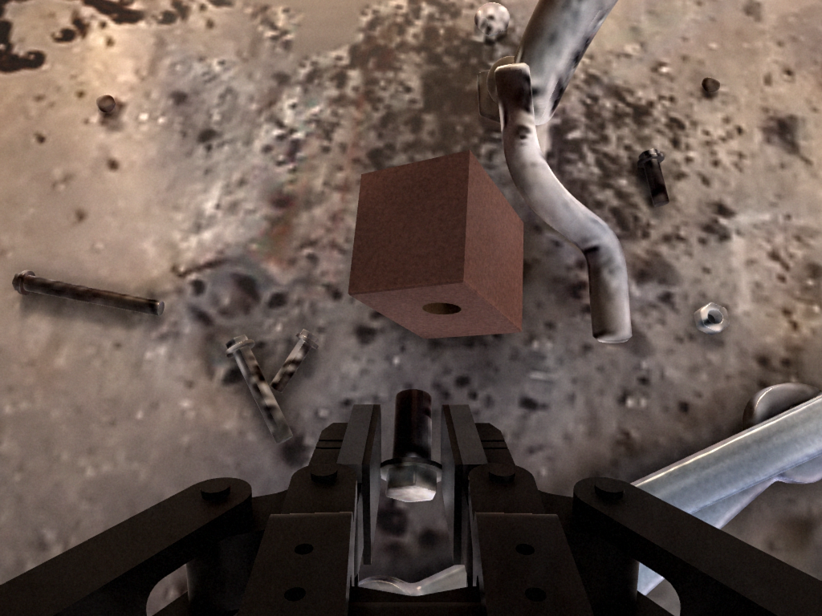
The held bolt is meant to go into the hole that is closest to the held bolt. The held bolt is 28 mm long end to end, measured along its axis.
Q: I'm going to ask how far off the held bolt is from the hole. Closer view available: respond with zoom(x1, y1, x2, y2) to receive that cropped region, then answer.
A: zoom(290, 230, 590, 530)
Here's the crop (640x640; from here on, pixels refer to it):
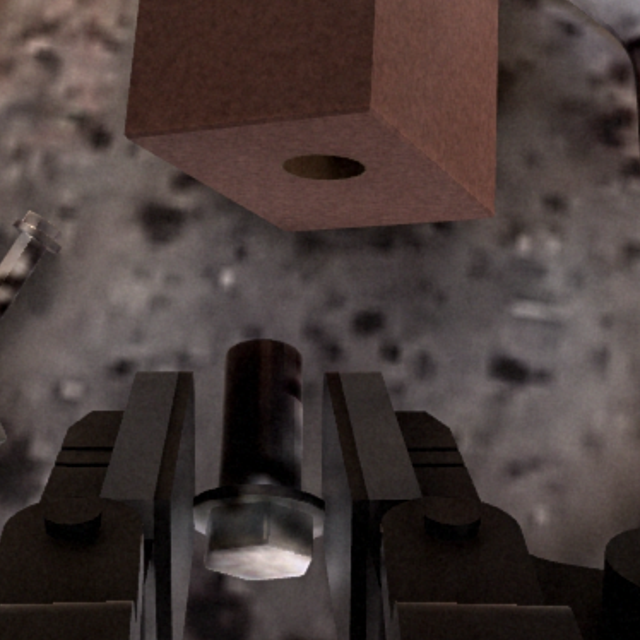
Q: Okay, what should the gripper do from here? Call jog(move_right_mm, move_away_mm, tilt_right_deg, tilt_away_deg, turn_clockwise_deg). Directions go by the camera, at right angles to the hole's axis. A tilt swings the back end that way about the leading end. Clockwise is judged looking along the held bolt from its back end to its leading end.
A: jog(6.4, 2.0, -1, 18, 0)
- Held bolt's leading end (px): (264, 355)
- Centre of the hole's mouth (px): (323, 167)
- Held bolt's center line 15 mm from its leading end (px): (258, 463)
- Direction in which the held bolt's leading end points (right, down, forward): [0.05, -0.80, 0.59]
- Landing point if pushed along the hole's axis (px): (278, 160)
